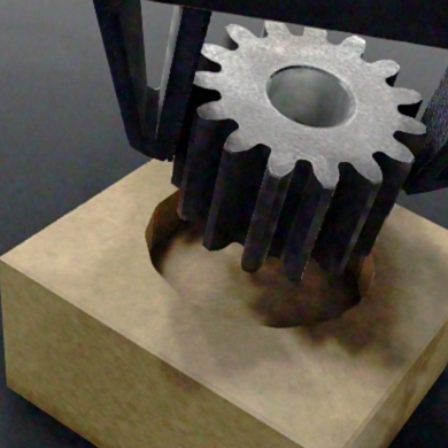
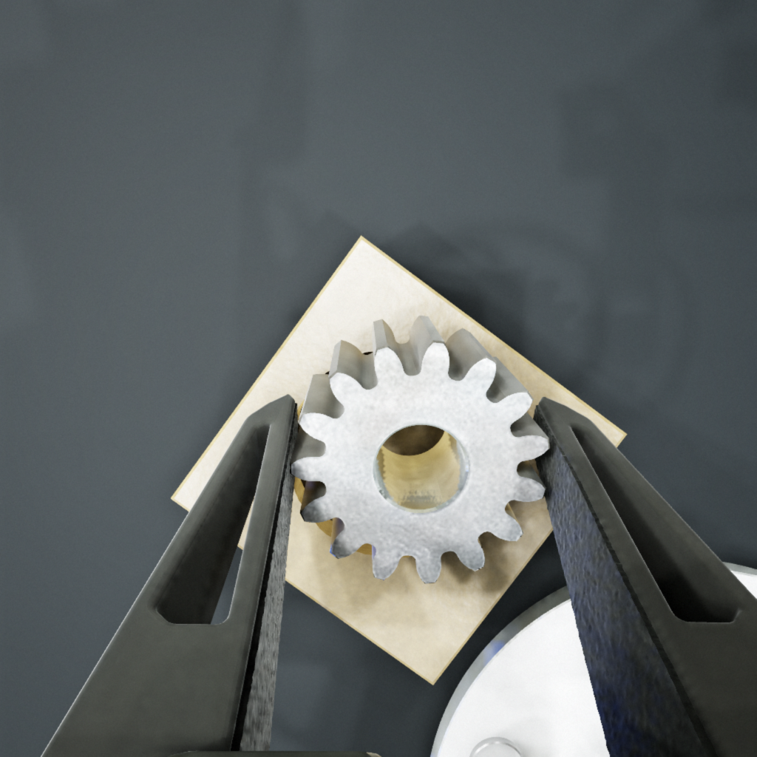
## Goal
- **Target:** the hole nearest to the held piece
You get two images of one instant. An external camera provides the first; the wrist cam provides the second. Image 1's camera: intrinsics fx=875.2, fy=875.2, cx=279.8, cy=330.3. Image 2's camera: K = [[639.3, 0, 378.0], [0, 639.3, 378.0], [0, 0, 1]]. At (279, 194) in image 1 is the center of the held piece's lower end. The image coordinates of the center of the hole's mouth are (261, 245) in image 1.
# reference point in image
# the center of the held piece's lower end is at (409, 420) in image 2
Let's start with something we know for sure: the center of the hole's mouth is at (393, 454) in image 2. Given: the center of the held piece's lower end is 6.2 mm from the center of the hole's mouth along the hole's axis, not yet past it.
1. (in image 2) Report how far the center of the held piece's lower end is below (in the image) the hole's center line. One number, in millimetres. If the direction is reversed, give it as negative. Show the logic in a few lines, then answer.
Leading end at (409, 420), hole at (393, 454)
Gap along the axis ≈ 6.2 mm
Pushed straight in, it lands at (407, 416)
Its miss has a component of 38.5 px toward the top of the picture
Scale that way ≈ 4.73 px/mm
Offset = 38.5 / 4.73 = 8.1 mm
Answer: -8.1
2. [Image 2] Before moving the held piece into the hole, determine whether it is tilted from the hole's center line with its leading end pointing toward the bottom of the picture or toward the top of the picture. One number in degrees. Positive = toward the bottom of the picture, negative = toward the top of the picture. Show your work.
Leading end at (409, 420)
20 mm back along its center line: (418, 457)
If it were straight, that would be at (415, 436)
The difference has a component of 21.1 px toward the bottom of the picture
At about 5.87 px/mm, that's 21.1 / 5.87 = 3.6 mm
Its rear end leans asin(3.6 / 20) = 10° that way, so its leading end points toward the top of the picture
Answer: -10
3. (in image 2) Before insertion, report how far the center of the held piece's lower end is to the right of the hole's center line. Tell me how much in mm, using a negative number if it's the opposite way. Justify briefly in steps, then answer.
Leading end at (409, 420), hole at (393, 454)
Gap along the axis ≈ 6.2 mm
Pushed straight in, it lands at (407, 416)
Its miss has a component of 14.0 px to the right
Scale that way ≈ 4.77 px/mm
Offset = 14.0 / 4.77 = 2.9 mm
Answer: 2.9
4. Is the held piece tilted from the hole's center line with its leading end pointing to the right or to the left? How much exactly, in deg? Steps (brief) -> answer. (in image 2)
Leading end at (409, 420)
20 mm back along its center line: (418, 457)
If it were straight, that would be at (415, 436)
The difference has a component of 3.0 px to the right
At about 5.93 px/mm, that's 3.0 / 5.93 = 0.5 mm
Its rear end leans asin(0.5 / 20) = 1° that way, so its leading end points to the left
Answer: 1 deg left
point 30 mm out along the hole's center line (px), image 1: (290, 108)
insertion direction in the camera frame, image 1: [-0.17, 0.70, 0.70]
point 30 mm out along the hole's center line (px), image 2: (398, 490)
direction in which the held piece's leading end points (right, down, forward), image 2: [-0.03, -0.25, 0.97]
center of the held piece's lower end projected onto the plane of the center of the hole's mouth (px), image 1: (274, 220)
